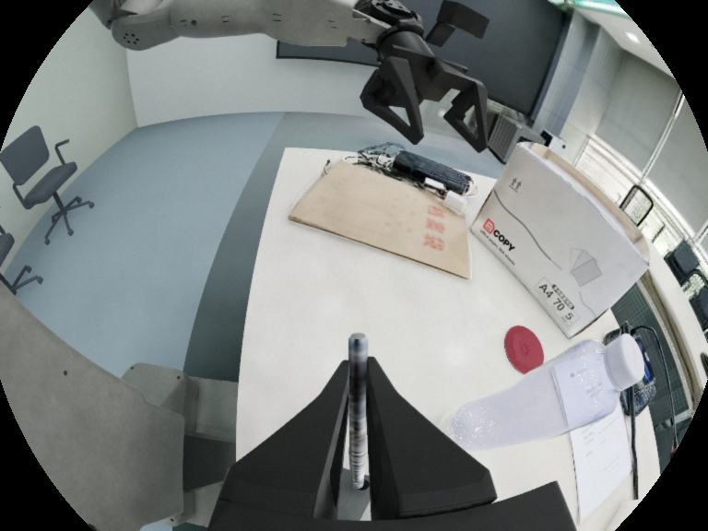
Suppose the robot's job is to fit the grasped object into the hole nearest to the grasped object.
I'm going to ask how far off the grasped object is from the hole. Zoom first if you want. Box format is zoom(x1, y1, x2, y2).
zoom(300, 431, 400, 531)
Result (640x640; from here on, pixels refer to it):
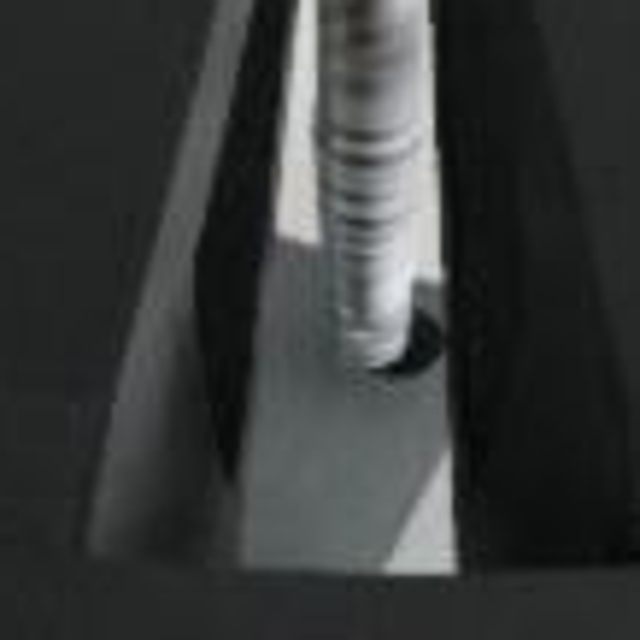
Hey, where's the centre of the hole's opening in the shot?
(398, 341)
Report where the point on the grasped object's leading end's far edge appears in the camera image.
(366, 312)
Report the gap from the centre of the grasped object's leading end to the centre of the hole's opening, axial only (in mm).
9.0
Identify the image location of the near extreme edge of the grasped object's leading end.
(368, 373)
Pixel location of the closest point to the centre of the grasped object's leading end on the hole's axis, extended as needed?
(397, 305)
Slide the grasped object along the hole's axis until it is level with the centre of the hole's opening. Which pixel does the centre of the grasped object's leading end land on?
(368, 377)
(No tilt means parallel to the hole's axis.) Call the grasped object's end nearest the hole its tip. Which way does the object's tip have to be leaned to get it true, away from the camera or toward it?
Toward
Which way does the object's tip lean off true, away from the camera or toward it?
Away
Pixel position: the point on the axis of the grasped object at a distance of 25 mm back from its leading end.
(368, 237)
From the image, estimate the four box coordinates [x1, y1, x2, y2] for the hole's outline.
[353, 306, 444, 377]
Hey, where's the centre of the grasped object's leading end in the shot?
(367, 342)
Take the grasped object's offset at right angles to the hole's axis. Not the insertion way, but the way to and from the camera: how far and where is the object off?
5.2 mm too close to the camera
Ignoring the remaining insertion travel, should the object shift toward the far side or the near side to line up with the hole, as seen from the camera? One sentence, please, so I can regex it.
It should shift toward the far side.
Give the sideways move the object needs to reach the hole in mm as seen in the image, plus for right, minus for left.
+3.6 mm
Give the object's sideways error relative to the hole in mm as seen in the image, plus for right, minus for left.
-3.6 mm
